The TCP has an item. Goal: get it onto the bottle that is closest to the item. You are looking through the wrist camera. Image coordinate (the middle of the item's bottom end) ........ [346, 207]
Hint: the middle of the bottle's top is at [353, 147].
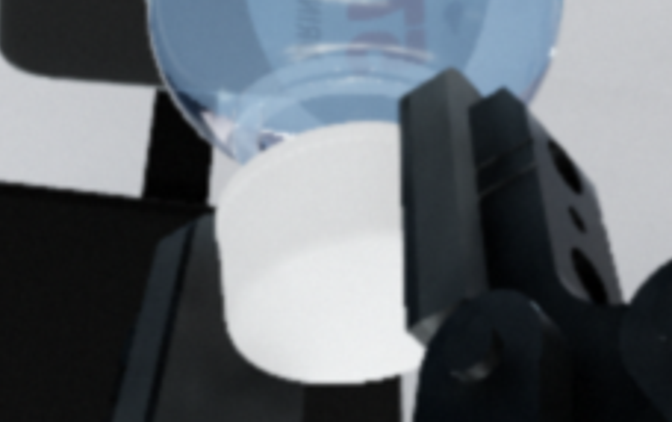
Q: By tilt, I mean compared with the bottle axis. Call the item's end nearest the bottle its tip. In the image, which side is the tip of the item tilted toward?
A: Left
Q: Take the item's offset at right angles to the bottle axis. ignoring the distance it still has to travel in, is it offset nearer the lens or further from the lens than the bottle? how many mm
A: nearer the lens, 1.7 mm
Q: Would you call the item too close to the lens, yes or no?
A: Yes
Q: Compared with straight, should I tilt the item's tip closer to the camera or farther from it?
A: Closer to the camera.
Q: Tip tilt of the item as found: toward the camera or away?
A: As found, the tip is tilted 10° away from the camera.
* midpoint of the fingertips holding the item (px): [350, 237]
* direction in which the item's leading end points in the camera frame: [-0.16, -0.65, 0.75]
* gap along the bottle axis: 9.3 mm
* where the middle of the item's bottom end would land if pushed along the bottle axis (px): [347, 140]
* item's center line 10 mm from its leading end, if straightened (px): [346, 286]
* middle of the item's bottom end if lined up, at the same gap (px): [353, 214]
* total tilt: 13°
